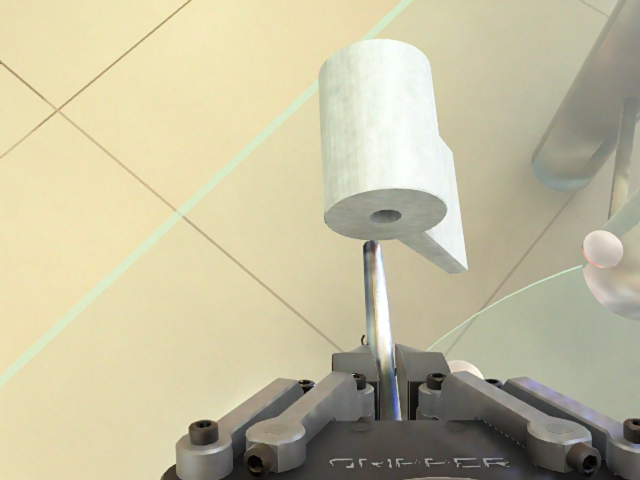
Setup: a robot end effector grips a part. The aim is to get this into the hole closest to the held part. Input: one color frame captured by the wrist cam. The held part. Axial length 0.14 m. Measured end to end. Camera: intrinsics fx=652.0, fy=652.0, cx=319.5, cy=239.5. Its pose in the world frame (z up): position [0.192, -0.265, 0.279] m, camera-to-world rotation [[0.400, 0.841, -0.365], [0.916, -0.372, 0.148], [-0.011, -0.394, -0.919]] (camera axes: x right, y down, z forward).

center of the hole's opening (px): (385, 216)
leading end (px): (371, 241)
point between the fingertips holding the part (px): (379, 351)
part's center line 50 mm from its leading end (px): (381, 376)
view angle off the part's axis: 67.2°
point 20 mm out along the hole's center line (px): (389, 268)
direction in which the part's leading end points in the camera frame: [-0.04, -0.92, 0.39]
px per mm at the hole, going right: 2.8
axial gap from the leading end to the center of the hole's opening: 5.6 mm
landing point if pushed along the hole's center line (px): (370, 228)
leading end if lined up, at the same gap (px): (386, 230)
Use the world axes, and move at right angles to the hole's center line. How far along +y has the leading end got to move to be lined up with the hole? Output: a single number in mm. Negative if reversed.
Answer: 4.4
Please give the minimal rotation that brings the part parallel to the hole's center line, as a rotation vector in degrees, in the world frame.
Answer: [0, 0, 0]
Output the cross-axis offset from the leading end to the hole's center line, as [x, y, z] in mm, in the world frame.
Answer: [1.8, 4.4, 9.8]
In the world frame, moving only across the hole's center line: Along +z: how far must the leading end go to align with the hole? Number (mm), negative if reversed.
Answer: 9.8
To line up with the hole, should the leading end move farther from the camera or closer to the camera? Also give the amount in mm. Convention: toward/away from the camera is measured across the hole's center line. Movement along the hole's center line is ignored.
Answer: closer, 9.3 mm
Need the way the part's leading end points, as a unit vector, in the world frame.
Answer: [-0.93, 0.36, 0.00]
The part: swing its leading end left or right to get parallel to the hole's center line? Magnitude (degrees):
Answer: right, 0.2°
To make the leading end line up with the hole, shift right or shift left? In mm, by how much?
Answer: right, 5.8 mm
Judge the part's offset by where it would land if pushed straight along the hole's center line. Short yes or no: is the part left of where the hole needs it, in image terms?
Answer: Yes
